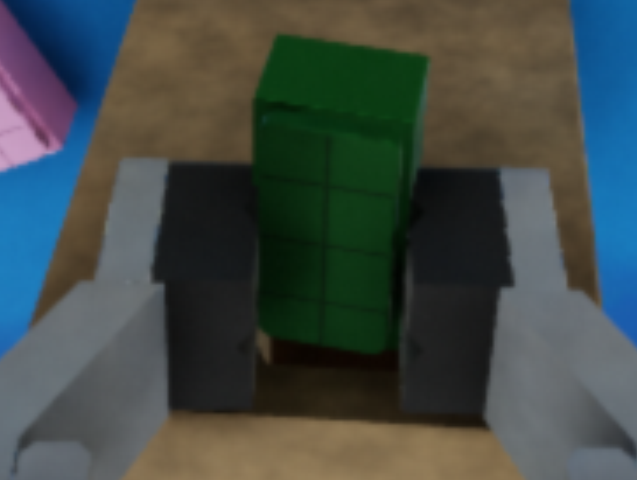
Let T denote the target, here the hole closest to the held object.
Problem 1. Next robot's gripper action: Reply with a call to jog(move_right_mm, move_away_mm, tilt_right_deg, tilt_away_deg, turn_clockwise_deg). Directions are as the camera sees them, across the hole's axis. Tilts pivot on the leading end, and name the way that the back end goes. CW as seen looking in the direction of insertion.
jog(1.7, 2.6, -1, 0, -7)
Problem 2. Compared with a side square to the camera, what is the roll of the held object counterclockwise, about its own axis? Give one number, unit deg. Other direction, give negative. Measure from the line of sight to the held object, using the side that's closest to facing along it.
-10
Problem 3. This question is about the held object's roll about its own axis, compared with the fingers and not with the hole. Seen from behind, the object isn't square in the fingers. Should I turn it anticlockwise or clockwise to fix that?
anticlockwise
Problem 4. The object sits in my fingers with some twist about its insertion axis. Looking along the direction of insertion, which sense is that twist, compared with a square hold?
Clockwise
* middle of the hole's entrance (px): [346, 310]
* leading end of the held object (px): [331, 309]
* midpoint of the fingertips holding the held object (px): [332, 198]
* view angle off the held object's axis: 40 degrees
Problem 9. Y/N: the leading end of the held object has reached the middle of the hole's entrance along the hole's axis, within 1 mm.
no
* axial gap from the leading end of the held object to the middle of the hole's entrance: 3 mm
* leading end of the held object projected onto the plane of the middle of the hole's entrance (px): [331, 330]
